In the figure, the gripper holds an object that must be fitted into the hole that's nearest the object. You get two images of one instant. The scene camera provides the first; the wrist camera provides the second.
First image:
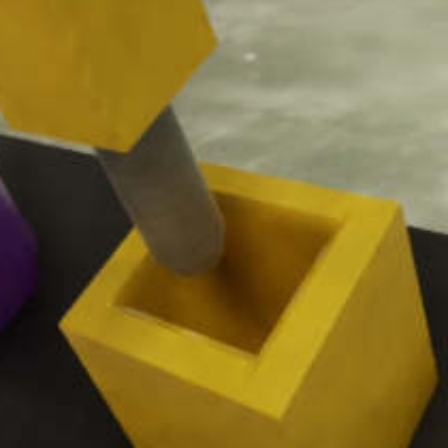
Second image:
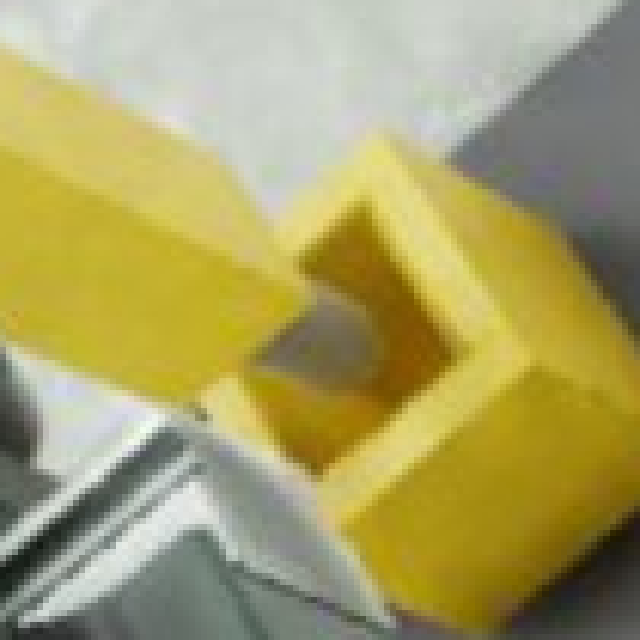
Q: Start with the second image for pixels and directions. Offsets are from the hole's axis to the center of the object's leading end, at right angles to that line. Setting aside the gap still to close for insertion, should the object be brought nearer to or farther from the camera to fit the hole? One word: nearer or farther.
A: farther
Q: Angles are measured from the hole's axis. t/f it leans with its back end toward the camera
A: true
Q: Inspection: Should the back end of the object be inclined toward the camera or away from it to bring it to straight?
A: The back end should be inclined 2° away from the camera.
